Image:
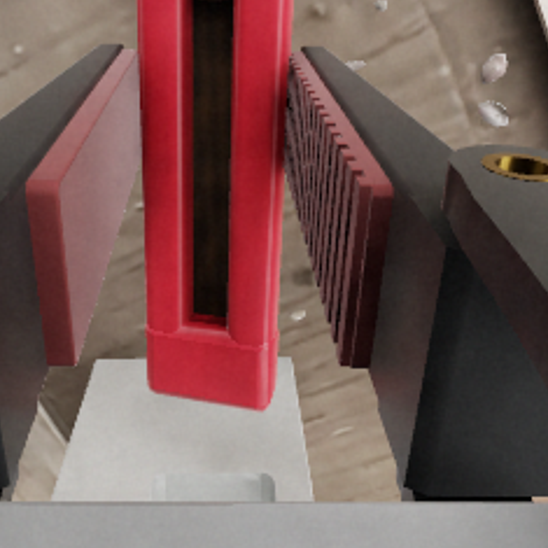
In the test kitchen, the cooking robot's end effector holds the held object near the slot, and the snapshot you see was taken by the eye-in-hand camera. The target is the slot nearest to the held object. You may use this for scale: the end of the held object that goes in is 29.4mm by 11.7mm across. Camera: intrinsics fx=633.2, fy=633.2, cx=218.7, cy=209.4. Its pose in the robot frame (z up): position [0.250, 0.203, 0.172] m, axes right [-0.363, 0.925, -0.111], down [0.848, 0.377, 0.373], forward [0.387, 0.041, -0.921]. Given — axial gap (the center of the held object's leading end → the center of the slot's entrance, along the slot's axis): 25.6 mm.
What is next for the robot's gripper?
Twist the held object 15° counterclockwise, as seen from its tail end. Move the held object 4.8 mm toward the camera. Then push it straight in.

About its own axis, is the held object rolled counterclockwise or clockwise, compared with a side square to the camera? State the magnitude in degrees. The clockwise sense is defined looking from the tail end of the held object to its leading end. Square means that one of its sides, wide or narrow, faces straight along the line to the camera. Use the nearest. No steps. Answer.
clockwise, 16°

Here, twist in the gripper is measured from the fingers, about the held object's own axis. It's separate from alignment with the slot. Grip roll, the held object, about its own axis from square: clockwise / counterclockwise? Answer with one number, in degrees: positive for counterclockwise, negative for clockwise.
-16

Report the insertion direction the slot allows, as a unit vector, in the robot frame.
[0.92, 0.38, 0.00]

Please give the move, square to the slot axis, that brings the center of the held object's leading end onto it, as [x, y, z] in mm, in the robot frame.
[-0.1, 0.3, 4.8]

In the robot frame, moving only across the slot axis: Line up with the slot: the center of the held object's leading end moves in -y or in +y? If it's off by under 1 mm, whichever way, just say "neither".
neither
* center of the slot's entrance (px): (212, 492)
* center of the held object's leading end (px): (211, 393)
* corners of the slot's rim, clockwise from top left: (152, 473), (273, 472), (277, 514), (146, 514)
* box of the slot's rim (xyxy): [146, 472, 277, 514]
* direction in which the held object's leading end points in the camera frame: [-0.01, 0.94, 0.34]
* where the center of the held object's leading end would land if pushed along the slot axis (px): (213, 477)
